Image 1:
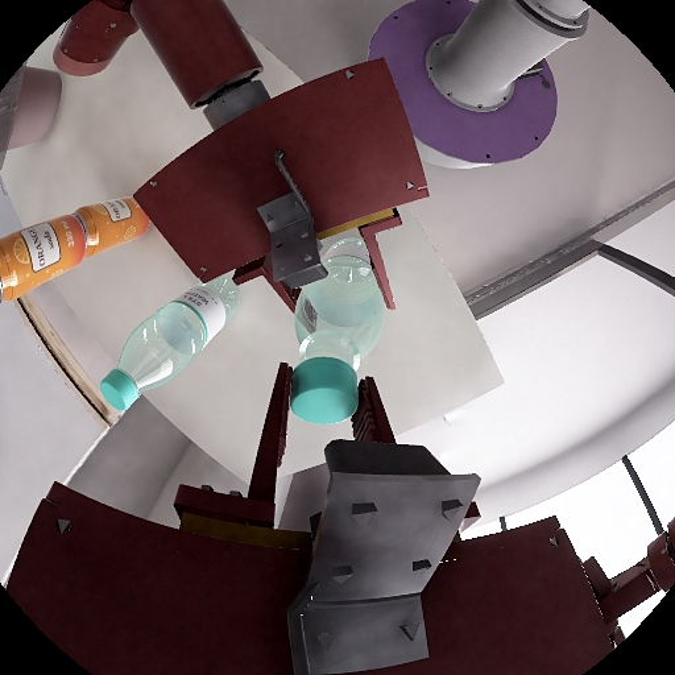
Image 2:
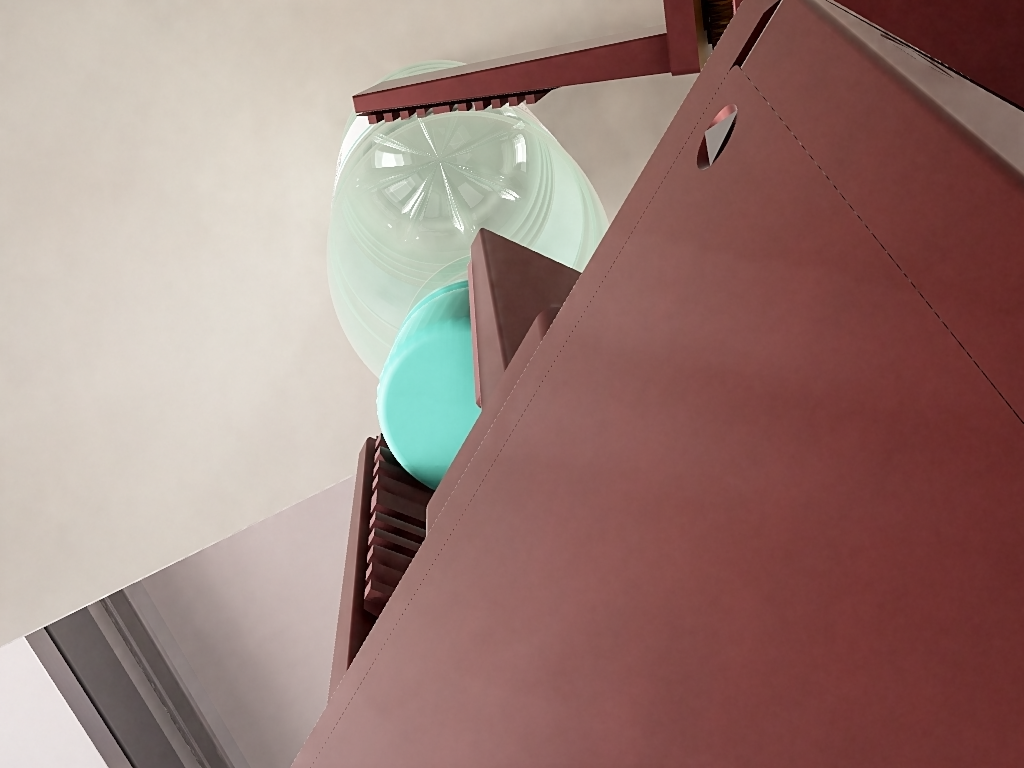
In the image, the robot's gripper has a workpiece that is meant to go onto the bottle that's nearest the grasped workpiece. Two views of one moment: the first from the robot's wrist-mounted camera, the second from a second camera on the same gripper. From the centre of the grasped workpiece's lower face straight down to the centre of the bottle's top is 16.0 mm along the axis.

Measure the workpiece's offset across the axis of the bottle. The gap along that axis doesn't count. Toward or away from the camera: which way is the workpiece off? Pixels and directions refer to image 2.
Toward the camera

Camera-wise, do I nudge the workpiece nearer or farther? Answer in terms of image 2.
farther

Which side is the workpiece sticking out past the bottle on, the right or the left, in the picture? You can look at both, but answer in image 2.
left

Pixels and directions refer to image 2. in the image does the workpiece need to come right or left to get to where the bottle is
right

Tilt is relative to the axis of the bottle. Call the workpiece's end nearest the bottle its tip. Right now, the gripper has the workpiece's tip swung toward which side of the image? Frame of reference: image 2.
Right

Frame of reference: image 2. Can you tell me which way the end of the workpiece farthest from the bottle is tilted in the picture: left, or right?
Left
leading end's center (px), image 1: [323, 379]
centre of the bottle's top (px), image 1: [329, 358]
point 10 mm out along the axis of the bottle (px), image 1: [326, 369]
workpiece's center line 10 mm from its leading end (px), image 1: [323, 395]
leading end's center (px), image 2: [491, 369]
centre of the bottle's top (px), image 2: [496, 344]
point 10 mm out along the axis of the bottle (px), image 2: [501, 362]
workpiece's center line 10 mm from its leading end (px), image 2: [483, 396]
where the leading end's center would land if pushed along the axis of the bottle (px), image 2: [483, 340]
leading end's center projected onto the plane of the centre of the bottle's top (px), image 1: [328, 362]

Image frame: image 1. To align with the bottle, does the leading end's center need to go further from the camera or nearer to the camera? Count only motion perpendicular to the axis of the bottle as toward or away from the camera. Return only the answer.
nearer
